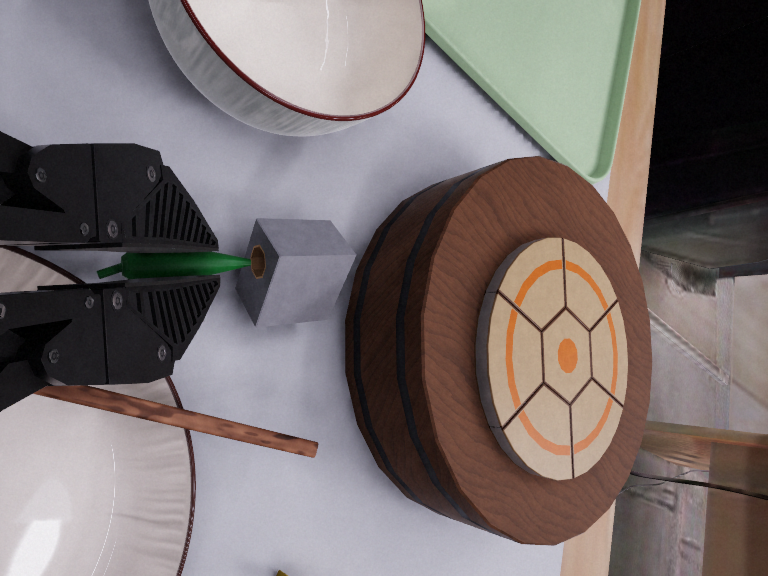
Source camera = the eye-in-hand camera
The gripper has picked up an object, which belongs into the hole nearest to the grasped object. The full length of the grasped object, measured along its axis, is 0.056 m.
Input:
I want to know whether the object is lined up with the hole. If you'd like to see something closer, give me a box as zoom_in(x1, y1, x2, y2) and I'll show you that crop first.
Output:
zoom_in(170, 200, 320, 350)
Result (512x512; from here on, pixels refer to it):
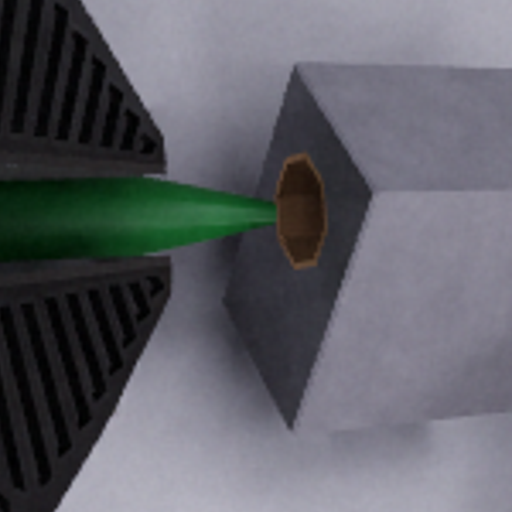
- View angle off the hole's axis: 65 degrees

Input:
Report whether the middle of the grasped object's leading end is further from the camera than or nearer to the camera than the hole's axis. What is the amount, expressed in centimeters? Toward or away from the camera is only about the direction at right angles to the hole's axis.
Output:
0.06 cm nearer
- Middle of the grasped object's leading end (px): (274, 212)
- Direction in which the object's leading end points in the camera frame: [0.86, -0.06, 0.51]

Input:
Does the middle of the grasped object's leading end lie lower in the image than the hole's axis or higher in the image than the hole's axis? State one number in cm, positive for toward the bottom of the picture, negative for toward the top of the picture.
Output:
0.00
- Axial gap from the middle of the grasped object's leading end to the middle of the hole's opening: 0.36 cm
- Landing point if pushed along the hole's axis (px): (302, 211)
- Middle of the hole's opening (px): (300, 211)
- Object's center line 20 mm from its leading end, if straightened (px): (111, 216)

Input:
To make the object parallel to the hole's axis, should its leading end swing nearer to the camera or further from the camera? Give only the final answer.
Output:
Further

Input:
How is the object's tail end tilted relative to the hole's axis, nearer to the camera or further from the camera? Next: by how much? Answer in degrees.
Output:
8 degrees further
